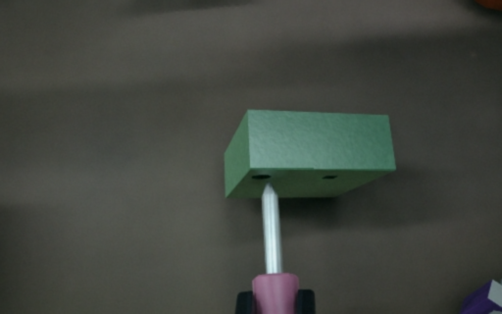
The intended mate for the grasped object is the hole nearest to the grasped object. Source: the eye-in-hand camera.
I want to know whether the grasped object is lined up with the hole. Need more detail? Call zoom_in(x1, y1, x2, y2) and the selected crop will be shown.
zoom_in(220, 150, 330, 260)
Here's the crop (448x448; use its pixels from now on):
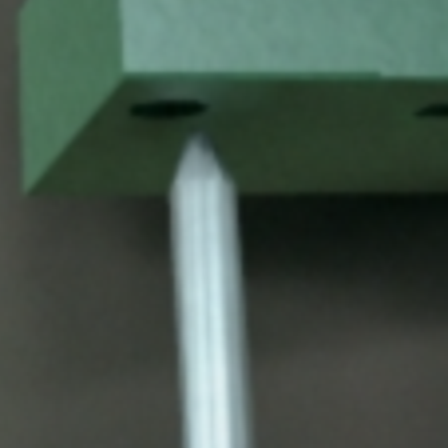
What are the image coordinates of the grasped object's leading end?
(198, 132)
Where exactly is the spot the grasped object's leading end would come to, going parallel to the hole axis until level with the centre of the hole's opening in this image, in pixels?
(197, 118)
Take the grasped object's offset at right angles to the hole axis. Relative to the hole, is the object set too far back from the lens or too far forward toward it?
Too far back from the lens, 5.5 mm.
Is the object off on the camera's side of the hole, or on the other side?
the other side
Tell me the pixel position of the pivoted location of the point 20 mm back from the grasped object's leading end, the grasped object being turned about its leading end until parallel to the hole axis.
(208, 309)
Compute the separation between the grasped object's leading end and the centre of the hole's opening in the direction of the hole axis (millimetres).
1.6
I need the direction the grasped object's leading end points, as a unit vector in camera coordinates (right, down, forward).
[-0.04, -0.90, 0.42]
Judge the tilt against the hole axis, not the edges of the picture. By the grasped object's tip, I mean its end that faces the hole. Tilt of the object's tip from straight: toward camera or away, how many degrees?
Away, 10°
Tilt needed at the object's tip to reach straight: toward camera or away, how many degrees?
Toward, 10°
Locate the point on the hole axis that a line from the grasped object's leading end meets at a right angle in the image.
(168, 123)
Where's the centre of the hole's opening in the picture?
(167, 109)
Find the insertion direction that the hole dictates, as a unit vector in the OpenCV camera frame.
[-0.04, -0.96, 0.27]
